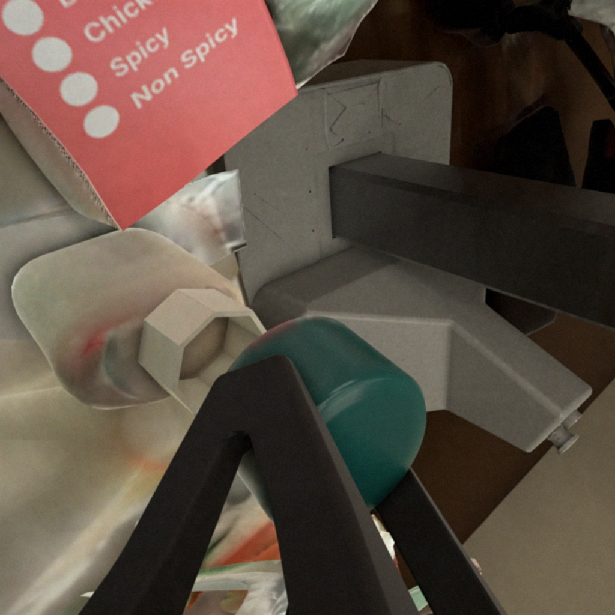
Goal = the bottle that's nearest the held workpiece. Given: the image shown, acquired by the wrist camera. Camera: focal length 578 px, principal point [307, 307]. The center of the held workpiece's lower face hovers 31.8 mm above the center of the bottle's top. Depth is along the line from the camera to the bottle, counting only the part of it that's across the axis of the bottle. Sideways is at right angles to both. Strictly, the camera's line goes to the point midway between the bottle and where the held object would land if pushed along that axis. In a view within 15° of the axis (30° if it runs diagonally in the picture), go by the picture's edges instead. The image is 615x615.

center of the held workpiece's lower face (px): [291, 393]
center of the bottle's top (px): [224, 363]
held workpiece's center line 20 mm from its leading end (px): [349, 454]
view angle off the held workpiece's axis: 49°
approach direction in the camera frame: [-0.65, -0.32, 0.69]
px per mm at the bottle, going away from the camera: 3.0
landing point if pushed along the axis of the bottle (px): [208, 338]

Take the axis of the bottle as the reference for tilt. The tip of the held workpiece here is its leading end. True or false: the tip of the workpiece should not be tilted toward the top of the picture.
True

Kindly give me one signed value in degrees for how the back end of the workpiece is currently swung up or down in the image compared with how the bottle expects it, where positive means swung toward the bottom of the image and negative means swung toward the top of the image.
+9°

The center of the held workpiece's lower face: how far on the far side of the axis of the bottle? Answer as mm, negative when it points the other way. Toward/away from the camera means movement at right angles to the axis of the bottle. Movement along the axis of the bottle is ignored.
-9

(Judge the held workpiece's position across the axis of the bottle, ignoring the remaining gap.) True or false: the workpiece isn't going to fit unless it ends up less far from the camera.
False
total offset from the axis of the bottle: 9 mm
